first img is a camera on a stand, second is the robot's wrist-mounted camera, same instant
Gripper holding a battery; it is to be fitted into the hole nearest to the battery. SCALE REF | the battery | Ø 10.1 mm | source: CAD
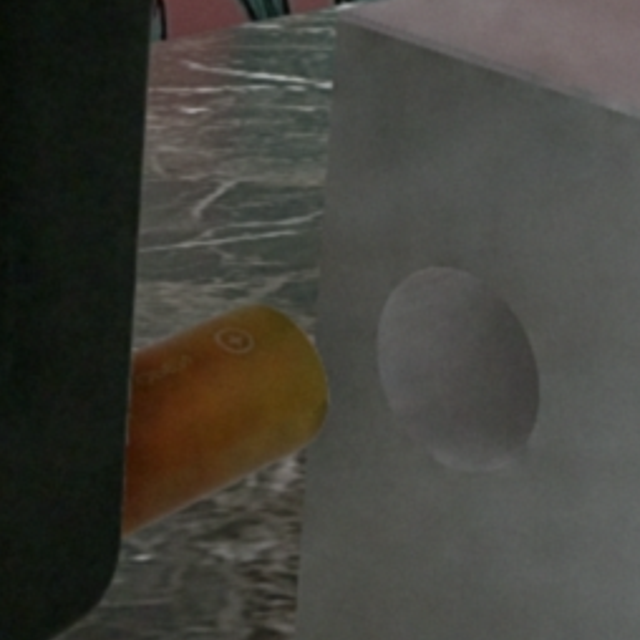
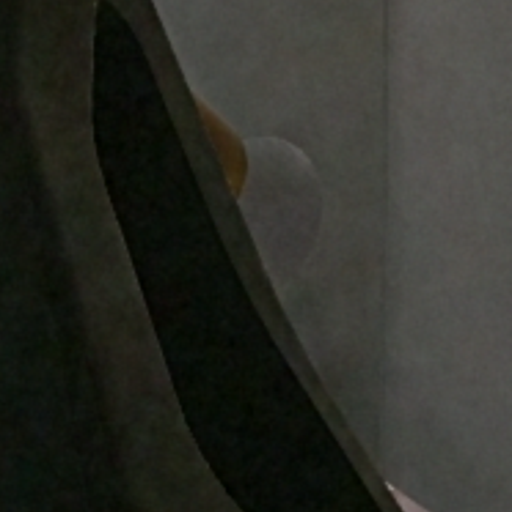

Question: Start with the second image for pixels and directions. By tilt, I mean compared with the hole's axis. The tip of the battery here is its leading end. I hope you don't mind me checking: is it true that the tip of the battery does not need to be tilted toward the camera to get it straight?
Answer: Yes
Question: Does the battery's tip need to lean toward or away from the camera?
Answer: It needs to lean away from the camera.
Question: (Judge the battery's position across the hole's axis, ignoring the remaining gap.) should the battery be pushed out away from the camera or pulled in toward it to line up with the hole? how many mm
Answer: pushed out away from the camera, 4.2 mm
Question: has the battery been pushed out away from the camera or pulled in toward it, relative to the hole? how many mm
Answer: pulled in toward the camera, 4.2 mm
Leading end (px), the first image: (287, 369)
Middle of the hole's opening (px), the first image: (456, 370)
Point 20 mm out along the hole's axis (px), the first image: (251, 453)
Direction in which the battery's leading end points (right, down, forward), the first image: [0.61, -0.32, 0.72]
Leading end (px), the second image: (206, 185)
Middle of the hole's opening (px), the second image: (251, 216)
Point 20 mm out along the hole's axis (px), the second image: (141, 127)
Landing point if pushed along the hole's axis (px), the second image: (279, 244)
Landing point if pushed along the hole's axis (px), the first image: (425, 318)
